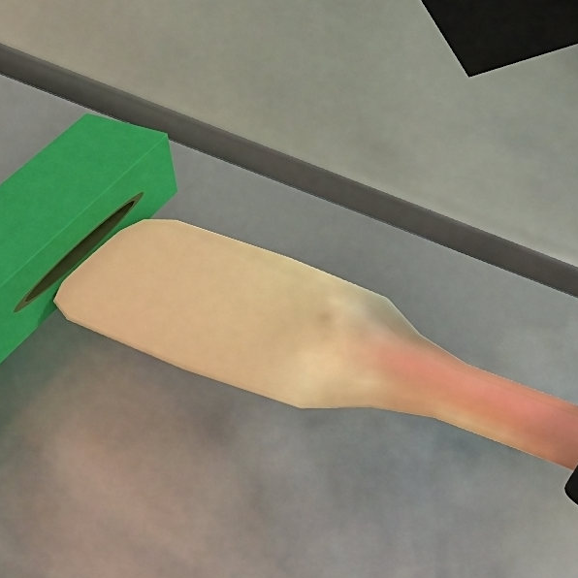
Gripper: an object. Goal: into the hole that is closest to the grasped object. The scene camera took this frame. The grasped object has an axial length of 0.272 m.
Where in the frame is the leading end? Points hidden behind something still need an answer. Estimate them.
(92, 255)
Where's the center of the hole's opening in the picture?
(82, 249)
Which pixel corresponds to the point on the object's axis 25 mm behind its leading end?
(159, 280)
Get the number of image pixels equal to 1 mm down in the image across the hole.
3.5
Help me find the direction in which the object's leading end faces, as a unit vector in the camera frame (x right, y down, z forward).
[-0.77, -0.29, 0.57]
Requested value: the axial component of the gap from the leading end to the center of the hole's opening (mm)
0.5
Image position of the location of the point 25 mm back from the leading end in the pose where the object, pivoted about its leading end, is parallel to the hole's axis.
(161, 279)
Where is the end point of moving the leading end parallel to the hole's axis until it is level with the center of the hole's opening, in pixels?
(91, 255)
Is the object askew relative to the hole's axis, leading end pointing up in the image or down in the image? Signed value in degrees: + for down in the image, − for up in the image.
-1
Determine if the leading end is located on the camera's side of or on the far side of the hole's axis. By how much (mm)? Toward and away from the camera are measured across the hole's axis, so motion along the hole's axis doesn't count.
5.3 mm to the far side
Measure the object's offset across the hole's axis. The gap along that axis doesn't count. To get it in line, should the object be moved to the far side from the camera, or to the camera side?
To the camera side, 5.3 mm.
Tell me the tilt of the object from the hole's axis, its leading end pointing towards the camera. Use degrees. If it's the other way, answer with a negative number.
-1
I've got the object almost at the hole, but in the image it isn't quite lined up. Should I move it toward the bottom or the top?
top
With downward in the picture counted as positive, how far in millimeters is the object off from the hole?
+0.8 mm
